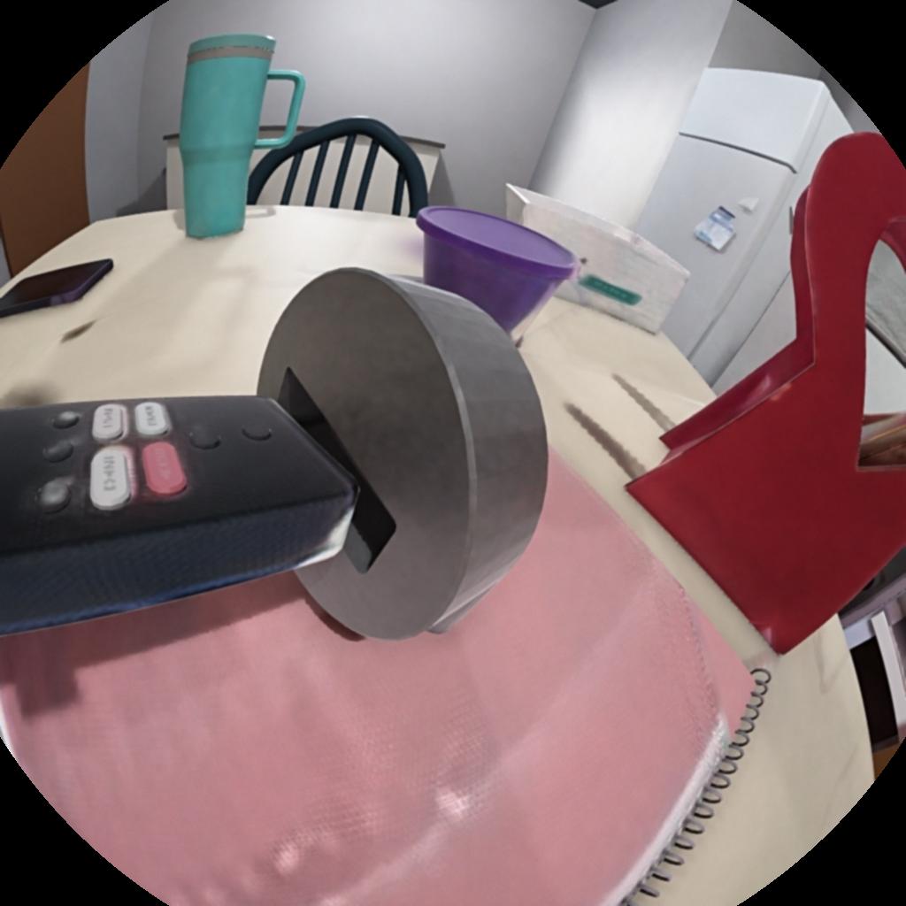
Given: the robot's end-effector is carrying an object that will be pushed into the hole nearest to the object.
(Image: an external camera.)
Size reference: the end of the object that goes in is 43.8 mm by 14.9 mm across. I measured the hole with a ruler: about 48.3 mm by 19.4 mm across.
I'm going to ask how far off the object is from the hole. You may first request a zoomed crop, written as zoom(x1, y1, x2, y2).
zoom(20, 250, 510, 740)
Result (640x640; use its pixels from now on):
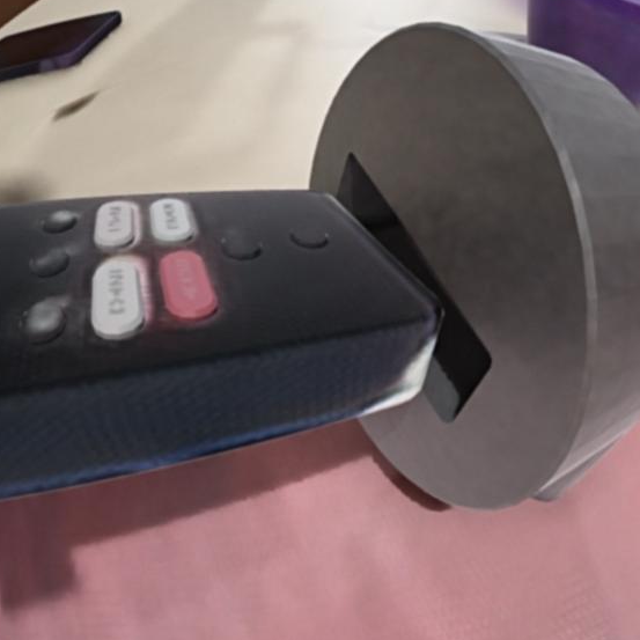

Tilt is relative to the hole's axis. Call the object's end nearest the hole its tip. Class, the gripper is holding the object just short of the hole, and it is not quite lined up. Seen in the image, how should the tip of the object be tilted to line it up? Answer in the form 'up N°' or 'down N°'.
up 2°

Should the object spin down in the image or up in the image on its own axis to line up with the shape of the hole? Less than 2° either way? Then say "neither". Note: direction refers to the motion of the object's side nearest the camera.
down

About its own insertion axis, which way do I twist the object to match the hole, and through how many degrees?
Clockwise, through 16 degrees.

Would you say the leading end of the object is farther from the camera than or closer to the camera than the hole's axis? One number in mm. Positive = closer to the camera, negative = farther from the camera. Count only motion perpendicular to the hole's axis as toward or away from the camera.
-0.1

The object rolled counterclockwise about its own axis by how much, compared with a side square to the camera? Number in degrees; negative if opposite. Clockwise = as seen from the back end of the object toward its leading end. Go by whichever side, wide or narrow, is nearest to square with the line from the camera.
-32

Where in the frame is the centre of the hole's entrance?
(390, 277)

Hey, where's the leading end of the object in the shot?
(370, 277)

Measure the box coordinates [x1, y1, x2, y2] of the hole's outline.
[328, 144, 497, 432]

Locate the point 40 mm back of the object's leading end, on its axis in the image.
(110, 309)

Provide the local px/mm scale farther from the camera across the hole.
3.0

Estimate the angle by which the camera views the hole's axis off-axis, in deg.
61°

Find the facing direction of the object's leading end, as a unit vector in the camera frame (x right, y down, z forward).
[0.63, -0.09, 0.77]

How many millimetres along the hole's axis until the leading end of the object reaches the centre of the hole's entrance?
3.5 mm

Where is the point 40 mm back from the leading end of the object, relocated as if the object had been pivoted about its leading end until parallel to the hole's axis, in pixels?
(112, 322)

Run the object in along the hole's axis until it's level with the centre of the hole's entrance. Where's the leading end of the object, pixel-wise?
(389, 274)

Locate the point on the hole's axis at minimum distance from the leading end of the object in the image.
(371, 280)

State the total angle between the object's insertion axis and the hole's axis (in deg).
2°
